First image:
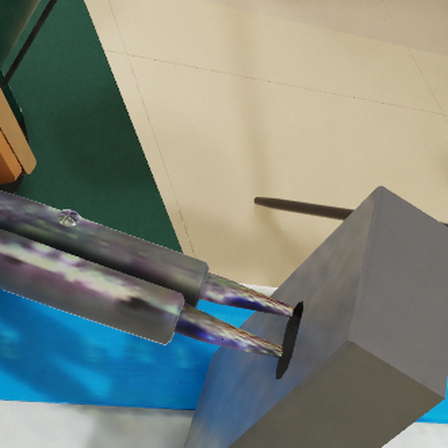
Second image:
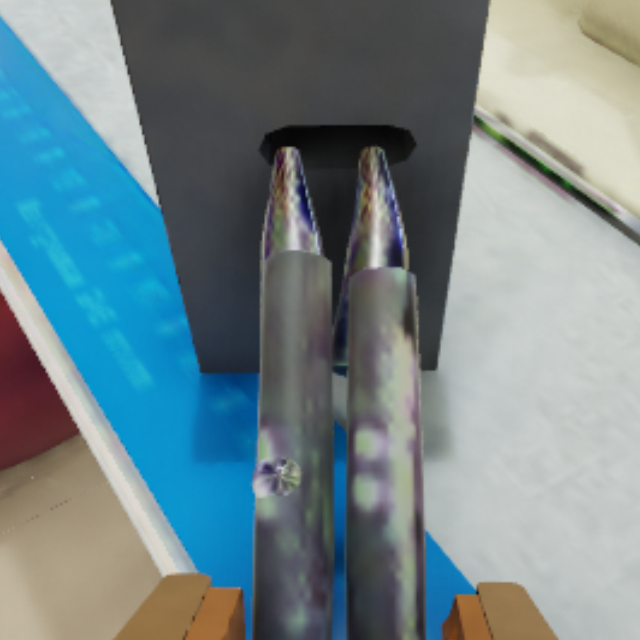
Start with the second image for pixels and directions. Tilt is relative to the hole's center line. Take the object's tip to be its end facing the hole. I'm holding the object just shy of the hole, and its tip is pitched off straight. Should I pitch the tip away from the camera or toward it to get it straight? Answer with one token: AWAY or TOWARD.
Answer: AWAY
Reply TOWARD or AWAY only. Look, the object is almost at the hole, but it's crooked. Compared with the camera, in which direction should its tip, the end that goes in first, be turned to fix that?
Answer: AWAY
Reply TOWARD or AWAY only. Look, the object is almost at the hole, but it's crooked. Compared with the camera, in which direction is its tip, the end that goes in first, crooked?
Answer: TOWARD
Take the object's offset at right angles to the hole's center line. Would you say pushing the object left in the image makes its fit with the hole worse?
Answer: Yes
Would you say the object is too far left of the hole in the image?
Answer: Yes
